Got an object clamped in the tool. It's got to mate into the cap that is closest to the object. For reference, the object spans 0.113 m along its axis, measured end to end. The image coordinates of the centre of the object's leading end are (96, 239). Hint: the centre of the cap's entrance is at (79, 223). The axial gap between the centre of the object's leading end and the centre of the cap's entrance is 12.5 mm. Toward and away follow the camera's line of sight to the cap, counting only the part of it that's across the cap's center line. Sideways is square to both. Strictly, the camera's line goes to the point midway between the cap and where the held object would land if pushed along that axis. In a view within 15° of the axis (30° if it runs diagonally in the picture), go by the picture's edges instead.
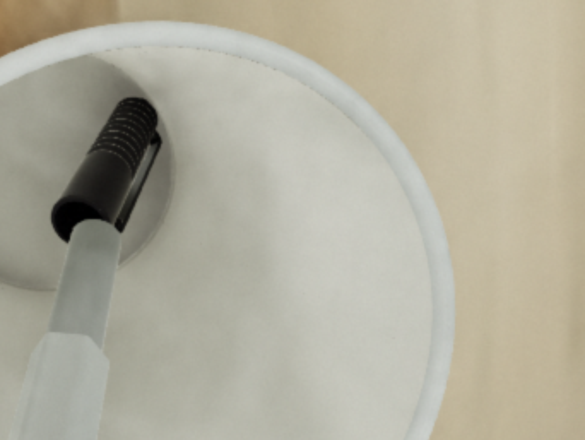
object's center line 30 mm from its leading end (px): (66, 376)
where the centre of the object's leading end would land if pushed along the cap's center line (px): (115, 200)
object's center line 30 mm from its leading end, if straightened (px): (37, 362)

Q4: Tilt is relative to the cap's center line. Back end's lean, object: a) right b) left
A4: a

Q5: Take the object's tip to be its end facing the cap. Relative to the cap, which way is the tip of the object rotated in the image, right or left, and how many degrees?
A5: Left, 9 degrees

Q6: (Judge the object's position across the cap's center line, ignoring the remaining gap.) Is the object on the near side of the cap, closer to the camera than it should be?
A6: Yes

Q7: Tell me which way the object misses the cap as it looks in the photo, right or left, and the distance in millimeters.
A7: Right, 4 millimeters

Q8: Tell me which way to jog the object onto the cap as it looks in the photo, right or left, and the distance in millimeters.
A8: Left, 4 millimeters
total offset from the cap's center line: 0.010 m
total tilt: 9 deg
